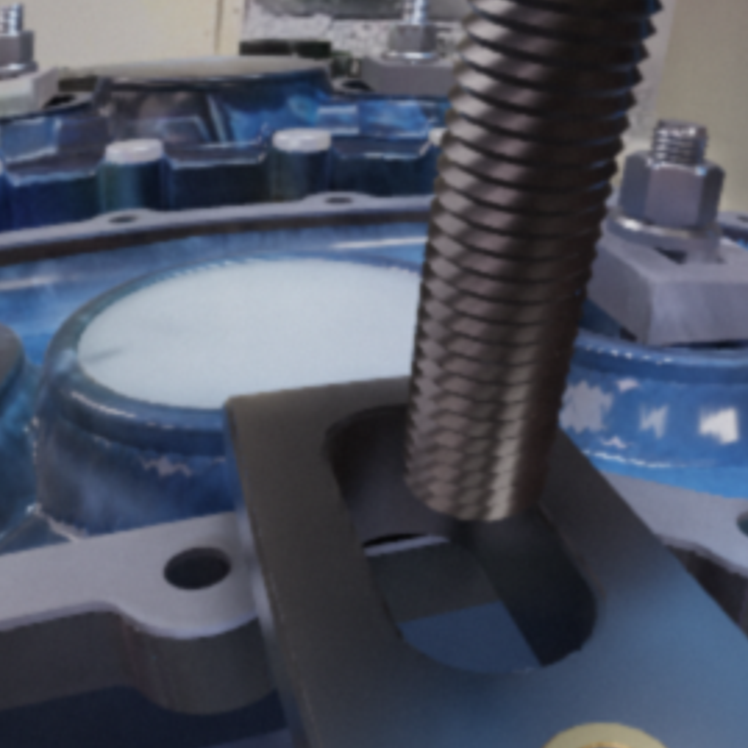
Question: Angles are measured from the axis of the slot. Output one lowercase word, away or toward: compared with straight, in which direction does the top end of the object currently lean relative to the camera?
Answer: toward
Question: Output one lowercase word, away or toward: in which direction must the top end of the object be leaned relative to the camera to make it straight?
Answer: away
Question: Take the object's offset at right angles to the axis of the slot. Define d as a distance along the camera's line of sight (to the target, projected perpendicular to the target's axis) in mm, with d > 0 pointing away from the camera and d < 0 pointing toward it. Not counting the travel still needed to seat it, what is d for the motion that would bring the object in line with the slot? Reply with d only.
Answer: -1
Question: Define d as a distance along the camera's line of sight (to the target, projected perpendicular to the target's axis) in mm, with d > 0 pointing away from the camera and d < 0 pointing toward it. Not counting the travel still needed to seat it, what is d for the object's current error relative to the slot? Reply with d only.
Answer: 1
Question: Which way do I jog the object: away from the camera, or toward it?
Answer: toward
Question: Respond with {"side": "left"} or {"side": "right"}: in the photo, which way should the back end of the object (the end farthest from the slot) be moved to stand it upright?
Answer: {"side": "left"}
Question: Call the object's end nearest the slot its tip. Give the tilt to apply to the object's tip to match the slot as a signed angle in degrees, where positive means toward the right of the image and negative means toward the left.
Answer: +4°
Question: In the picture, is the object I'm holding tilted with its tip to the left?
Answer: Yes
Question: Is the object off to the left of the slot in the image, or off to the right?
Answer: It's off to the right.
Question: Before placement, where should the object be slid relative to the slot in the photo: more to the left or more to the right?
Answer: It should be slid more to the left.
